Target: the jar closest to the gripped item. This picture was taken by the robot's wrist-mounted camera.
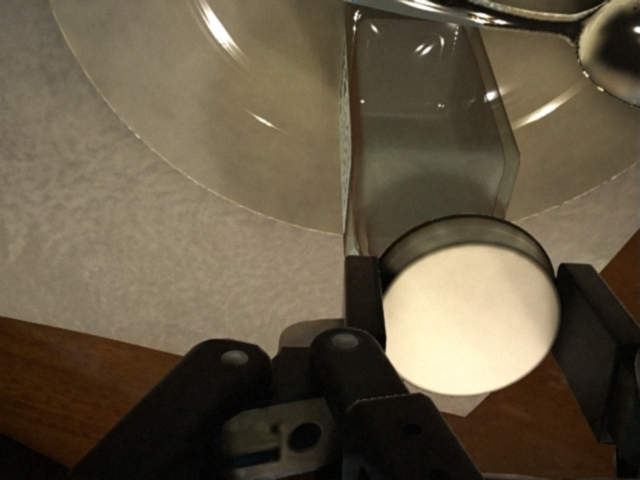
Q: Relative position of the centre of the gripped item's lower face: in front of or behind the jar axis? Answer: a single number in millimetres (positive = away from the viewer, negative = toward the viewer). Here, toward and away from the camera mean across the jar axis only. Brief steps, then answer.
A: Leading end at (459, 296), jar at (437, 276)
Gap along the axis ≈ 7.5 mm
Pushed straight on, it lands at (455, 273)
Its miss has a component of 0.3 px toward the viewer
Scale that way ≈ 2.87 px/mm
Offset = 0.3 / 2.87 = 0.1 mm
Answer: -0.1
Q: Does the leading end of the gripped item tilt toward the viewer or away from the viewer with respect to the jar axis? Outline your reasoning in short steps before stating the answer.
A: If it were straight, the gripped item would be seen about 48° from end-on
It's seen about 34° from end-on
Its rear end leans 48 - 34 = 14° toward the viewer, so its leading end points away from the viewer
Answer: Away
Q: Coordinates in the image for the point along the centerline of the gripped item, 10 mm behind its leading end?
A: (466, 320)
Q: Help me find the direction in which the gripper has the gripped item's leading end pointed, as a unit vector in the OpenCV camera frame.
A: [0.01, -0.47, 0.88]
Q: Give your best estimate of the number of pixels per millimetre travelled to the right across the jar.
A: 4.2
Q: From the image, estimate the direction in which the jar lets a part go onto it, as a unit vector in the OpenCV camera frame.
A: [0.00, -0.68, 0.73]
